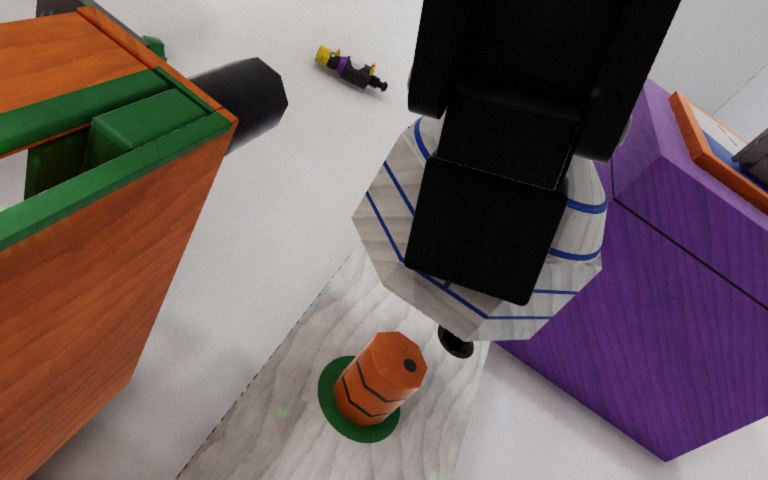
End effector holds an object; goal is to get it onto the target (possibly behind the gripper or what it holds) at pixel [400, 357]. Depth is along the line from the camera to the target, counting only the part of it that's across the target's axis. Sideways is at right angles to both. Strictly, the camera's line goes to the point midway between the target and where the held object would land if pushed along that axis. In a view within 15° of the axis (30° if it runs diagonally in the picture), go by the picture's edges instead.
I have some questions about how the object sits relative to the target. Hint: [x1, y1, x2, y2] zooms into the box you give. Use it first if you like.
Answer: [270, 130, 610, 470]
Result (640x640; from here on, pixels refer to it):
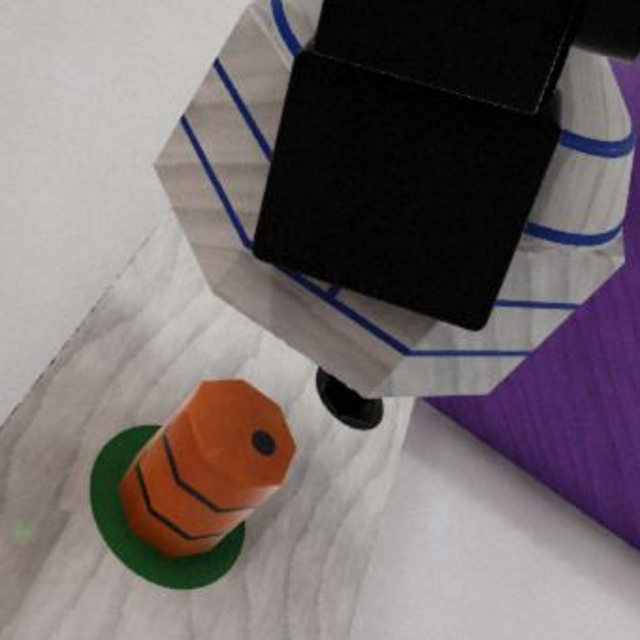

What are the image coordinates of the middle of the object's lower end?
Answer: [335, 242]

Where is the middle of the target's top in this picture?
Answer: [244, 428]

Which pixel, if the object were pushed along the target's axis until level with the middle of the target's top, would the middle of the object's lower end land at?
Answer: [188, 408]

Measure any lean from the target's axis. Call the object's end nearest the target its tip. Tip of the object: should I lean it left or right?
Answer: Left.

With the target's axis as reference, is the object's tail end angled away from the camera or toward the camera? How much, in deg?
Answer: 4 deg away

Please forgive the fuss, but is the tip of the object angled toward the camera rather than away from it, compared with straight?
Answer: Yes
